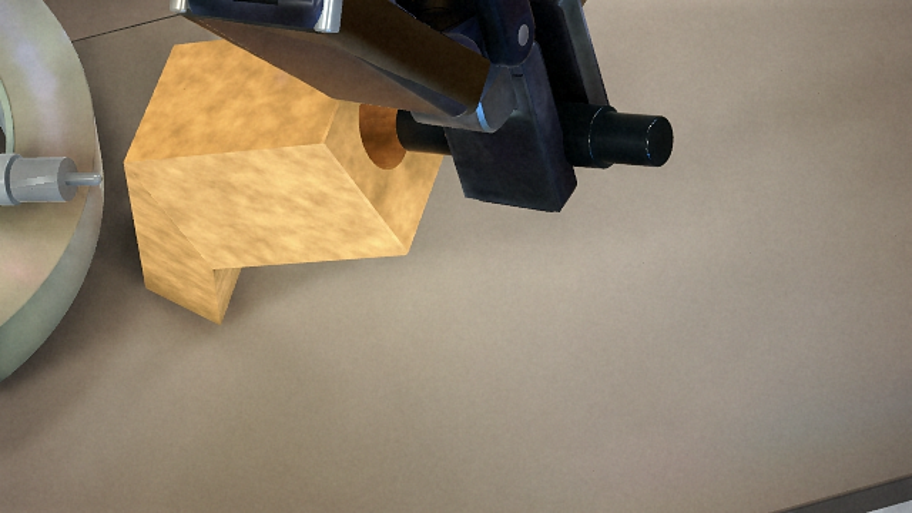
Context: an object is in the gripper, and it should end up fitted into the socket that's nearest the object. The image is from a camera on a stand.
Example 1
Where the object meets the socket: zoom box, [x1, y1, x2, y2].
[330, 0, 630, 300]
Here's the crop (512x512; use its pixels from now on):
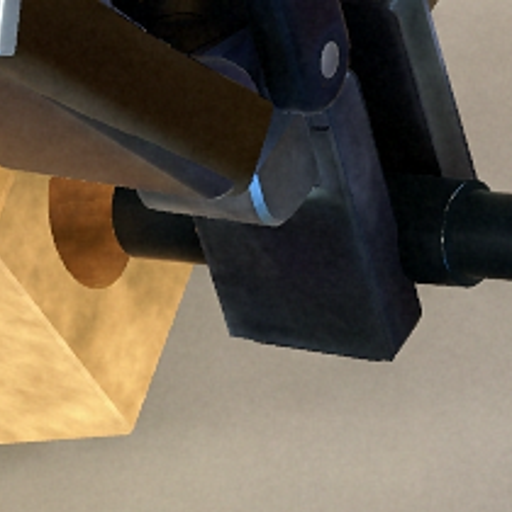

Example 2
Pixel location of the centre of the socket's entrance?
(92, 211)

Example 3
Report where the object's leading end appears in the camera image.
(140, 206)

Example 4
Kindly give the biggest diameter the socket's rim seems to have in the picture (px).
157

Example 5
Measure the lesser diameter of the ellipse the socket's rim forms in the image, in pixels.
86

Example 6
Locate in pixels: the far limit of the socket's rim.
(134, 207)

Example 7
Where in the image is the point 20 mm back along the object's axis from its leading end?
(286, 218)

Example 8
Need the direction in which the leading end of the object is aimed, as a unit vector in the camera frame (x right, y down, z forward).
[-0.82, -0.09, 0.56]

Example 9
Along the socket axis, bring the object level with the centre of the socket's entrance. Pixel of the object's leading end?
(92, 211)

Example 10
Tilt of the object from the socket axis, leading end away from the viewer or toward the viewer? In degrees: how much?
3° away

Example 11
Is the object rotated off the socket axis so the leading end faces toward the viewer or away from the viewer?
Away

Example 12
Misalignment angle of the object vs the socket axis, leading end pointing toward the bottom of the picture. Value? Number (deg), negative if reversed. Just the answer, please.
-8

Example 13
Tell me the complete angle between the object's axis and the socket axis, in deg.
9
